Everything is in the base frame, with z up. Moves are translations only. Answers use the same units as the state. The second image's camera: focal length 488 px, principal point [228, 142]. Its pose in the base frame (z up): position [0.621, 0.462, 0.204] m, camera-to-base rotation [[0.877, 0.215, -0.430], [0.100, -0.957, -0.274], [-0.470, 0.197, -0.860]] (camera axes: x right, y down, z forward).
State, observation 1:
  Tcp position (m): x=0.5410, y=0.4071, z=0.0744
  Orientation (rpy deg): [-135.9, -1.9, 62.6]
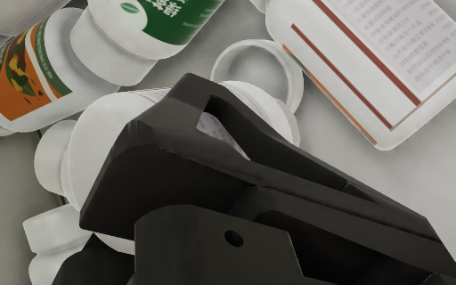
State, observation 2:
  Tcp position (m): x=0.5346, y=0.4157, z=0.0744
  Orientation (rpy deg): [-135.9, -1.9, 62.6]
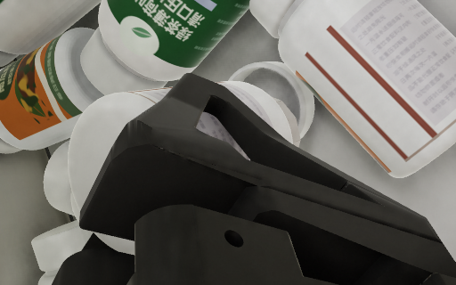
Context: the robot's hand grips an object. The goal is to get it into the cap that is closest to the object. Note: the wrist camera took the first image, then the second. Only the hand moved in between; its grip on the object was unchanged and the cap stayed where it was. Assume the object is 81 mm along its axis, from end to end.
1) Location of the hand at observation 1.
x=0.5410, y=0.4071, z=0.0744
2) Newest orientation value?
[-135.9, -1.9, 62.6]
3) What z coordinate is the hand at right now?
0.0744
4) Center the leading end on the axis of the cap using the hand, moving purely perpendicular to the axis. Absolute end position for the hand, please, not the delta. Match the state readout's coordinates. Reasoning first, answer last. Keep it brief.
Now at x=0.5346, y=0.4157, z=0.0744
Move by x=-0.0064, y=0.0083, z=0.0000
x: 0.5346 - 0.0064 = 0.5282
y: 0.4157 + 0.0083 = 0.4240
z: 0.0744 + 0.0000 = 0.0744
So: x=0.5282, y=0.4240, z=0.0744
